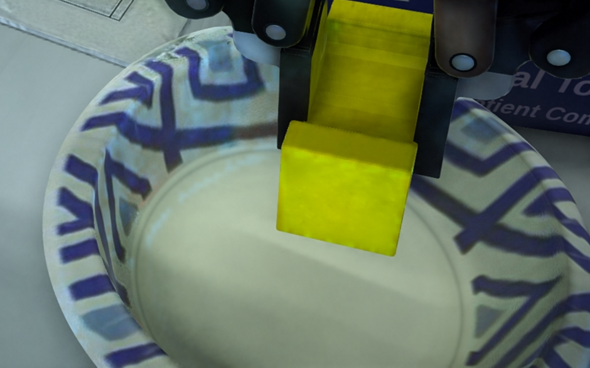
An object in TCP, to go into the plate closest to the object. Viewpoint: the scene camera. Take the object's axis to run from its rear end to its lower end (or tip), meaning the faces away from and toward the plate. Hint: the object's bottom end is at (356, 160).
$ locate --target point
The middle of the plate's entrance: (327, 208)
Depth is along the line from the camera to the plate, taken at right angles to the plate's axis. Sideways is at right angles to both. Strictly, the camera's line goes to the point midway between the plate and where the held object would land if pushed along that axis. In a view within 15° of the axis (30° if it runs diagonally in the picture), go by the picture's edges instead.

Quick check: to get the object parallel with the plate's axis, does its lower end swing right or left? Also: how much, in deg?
Left, 9°
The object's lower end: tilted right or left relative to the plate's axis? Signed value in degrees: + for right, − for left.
+9
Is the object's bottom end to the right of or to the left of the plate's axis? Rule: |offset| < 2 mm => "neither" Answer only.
Right
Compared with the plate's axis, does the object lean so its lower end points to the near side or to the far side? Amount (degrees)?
Near side, 1°
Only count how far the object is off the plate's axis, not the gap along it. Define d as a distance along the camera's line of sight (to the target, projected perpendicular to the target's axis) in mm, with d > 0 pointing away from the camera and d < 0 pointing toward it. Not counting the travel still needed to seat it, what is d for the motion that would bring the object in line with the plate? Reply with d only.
-5
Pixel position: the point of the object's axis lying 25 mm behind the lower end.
(367, 88)
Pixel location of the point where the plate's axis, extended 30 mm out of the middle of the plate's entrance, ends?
(354, 135)
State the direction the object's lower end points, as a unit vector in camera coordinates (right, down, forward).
[0.02, 0.73, 0.68]
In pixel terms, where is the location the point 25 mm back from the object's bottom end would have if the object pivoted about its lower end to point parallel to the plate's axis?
(381, 94)
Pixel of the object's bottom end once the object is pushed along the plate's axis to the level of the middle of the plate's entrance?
(341, 199)
